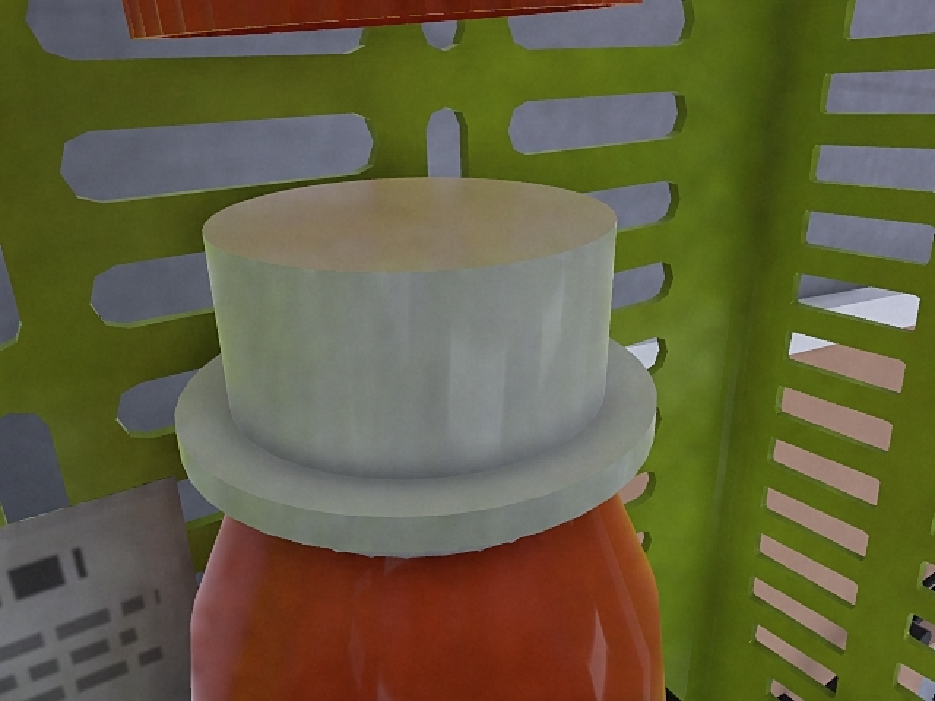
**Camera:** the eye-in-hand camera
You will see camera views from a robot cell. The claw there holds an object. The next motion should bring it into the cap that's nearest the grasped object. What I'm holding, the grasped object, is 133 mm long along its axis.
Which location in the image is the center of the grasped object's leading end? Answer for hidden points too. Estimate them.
(412, 212)

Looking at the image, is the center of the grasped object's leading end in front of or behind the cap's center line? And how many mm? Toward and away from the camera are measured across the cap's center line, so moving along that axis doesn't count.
Unclear from this view: probably between 26.0 mm in front and 4.0 mm behind. I'd look again from closer, or from another side.

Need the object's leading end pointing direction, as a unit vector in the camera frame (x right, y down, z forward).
[-0.01, -0.92, -0.39]

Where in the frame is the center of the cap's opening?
(391, 22)

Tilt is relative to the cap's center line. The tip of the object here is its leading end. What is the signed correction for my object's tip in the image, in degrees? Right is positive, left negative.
-3°

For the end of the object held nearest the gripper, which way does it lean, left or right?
left

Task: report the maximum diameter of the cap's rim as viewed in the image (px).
457

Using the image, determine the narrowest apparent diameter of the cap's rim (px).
11

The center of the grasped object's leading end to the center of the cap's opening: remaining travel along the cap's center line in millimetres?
14.9 mm

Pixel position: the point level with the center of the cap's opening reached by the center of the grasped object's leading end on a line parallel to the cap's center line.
(394, 21)

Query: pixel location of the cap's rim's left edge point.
(165, 38)

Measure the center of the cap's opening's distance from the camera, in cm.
6.6 cm

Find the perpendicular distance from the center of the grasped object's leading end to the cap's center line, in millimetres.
3.4
